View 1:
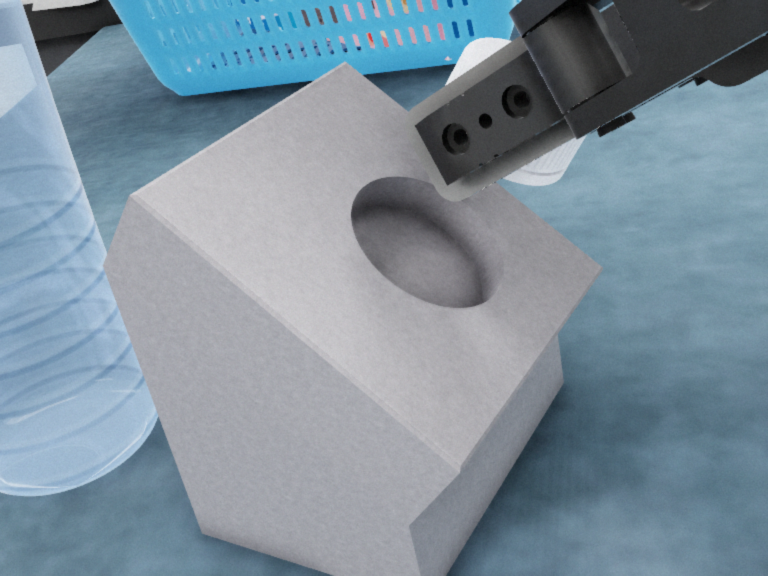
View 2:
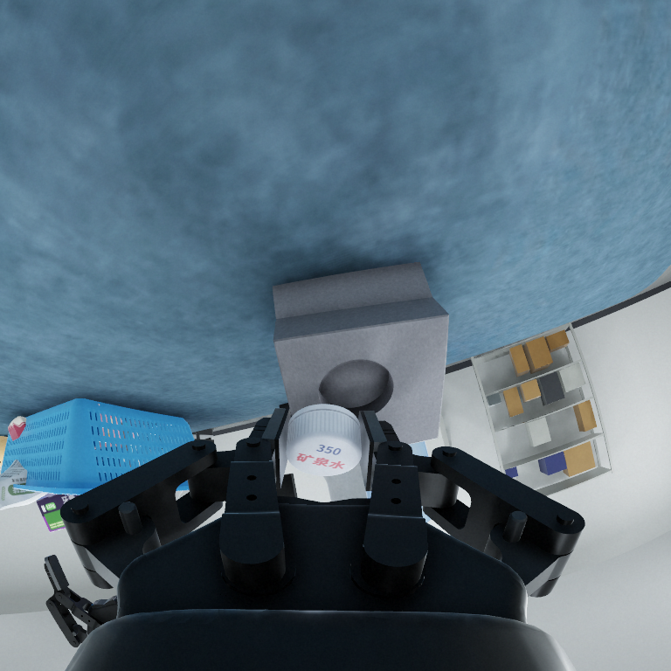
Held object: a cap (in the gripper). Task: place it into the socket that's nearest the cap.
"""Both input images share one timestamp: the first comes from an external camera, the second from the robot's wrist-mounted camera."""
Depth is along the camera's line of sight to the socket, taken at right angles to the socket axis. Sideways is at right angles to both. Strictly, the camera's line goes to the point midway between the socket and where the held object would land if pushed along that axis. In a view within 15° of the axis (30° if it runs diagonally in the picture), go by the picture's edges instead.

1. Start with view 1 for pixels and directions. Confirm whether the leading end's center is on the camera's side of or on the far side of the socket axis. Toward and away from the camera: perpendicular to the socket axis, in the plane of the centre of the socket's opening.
far side
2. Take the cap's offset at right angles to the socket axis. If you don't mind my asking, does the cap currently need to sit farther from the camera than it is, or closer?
closer
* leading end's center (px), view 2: (324, 428)
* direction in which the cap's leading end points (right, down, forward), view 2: [-0.01, -0.56, 0.83]
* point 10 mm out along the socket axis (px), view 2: (359, 404)
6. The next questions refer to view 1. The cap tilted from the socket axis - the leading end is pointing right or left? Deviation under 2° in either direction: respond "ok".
right
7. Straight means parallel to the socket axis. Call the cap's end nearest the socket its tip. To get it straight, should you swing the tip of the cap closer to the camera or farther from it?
farther
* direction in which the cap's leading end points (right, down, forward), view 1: [-0.39, 0.71, 0.59]
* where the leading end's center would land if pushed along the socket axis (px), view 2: (321, 400)
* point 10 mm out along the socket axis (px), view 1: (449, 210)
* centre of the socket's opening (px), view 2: (356, 391)
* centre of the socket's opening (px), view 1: (429, 239)
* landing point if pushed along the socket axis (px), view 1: (456, 199)
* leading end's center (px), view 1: (498, 139)
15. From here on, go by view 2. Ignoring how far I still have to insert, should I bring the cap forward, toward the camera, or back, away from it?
I should bring it forward.
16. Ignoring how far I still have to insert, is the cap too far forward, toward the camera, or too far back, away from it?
It's too far back.
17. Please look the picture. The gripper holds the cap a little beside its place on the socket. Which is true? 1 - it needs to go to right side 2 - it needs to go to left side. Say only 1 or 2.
1
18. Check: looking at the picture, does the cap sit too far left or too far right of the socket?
Too far left
